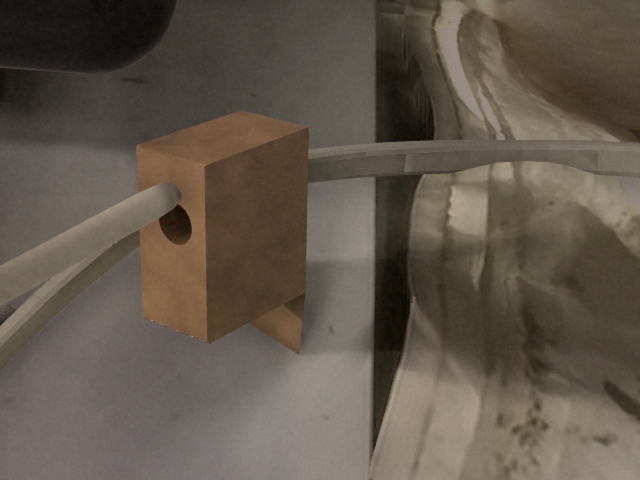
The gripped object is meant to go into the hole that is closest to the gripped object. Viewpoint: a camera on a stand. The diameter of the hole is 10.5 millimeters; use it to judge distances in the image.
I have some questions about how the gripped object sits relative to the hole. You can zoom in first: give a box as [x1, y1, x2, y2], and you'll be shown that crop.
[60, 110, 230, 280]
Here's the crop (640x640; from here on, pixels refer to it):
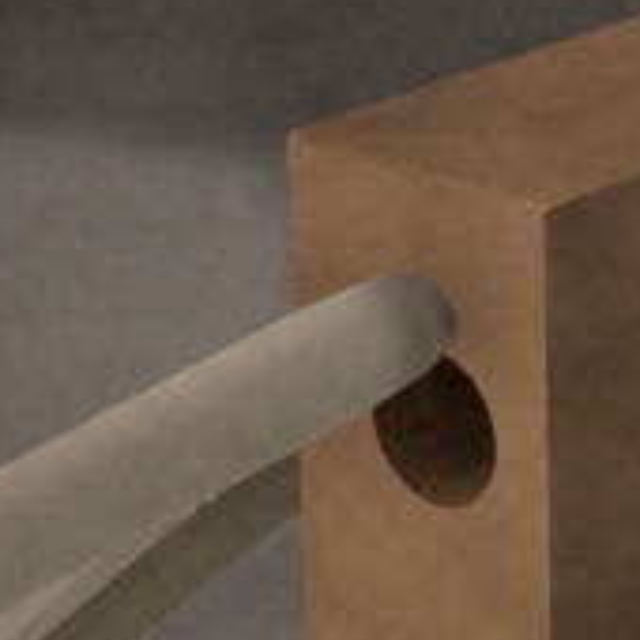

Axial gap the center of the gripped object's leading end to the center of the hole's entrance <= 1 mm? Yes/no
Yes

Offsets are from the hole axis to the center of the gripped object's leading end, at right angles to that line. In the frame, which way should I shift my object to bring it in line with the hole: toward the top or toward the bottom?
bottom

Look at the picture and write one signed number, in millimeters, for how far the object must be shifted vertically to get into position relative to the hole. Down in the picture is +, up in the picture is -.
+7 mm

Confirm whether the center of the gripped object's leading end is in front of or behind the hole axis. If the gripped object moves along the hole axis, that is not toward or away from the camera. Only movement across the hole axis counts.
In front

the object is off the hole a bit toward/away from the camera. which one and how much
toward, 6 mm
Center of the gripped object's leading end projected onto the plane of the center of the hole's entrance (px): [447, 300]
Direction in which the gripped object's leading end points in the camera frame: [0.64, -0.41, 0.65]

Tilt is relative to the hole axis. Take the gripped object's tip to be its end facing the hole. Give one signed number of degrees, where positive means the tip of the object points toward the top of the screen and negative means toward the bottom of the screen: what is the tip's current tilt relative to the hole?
6
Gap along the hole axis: 1 mm
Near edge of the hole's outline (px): [487, 406]
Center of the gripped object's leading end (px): [439, 303]
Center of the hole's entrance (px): [433, 427]

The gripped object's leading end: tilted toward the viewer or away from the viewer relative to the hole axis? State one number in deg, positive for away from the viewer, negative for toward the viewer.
-7
